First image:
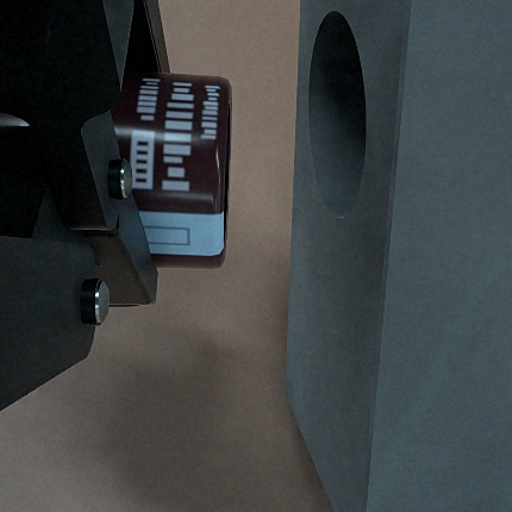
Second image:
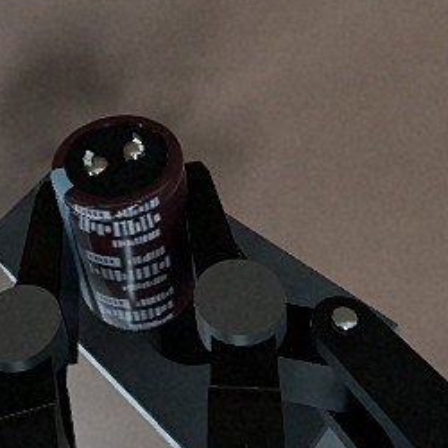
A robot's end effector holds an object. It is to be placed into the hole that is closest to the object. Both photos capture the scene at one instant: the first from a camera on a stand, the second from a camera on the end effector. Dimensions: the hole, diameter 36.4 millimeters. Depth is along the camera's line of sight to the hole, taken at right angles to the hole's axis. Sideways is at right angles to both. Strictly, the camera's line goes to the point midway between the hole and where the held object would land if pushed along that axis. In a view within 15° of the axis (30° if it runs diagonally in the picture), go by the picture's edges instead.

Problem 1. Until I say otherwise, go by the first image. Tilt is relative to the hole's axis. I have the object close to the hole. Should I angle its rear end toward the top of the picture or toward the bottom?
Bottom

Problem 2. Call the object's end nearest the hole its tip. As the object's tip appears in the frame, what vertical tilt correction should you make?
Tip tilted up

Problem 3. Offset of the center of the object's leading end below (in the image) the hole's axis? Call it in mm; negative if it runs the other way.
9.2

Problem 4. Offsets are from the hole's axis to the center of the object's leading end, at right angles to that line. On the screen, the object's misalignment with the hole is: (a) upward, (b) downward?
(b) downward

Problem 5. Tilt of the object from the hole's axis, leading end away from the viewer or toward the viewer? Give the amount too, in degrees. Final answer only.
toward, 12°

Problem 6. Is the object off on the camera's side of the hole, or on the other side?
the camera's side

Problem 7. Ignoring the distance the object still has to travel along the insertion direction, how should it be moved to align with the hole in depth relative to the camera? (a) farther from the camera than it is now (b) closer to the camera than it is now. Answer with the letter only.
a

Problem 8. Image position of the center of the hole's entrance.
[334, 116]

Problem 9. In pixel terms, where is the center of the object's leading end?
[227, 174]

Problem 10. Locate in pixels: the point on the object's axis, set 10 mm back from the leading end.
[166, 171]

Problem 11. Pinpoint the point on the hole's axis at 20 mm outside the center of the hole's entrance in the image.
[222, 119]

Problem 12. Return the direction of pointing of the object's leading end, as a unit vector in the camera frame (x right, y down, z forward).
[0.99, 0.04, 0.13]

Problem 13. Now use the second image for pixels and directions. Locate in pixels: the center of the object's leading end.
[139, 278]

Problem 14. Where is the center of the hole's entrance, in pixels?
[196, 300]

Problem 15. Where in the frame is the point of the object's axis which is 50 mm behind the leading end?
[113, 144]

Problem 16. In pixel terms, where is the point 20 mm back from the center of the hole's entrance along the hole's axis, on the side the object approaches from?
[179, 266]

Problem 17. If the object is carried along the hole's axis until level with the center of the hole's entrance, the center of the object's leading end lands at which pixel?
[159, 312]

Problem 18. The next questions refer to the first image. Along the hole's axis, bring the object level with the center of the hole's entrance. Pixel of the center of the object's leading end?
[347, 169]

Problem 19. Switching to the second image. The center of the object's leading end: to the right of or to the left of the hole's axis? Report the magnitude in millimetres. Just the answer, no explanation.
left, 11.2 mm
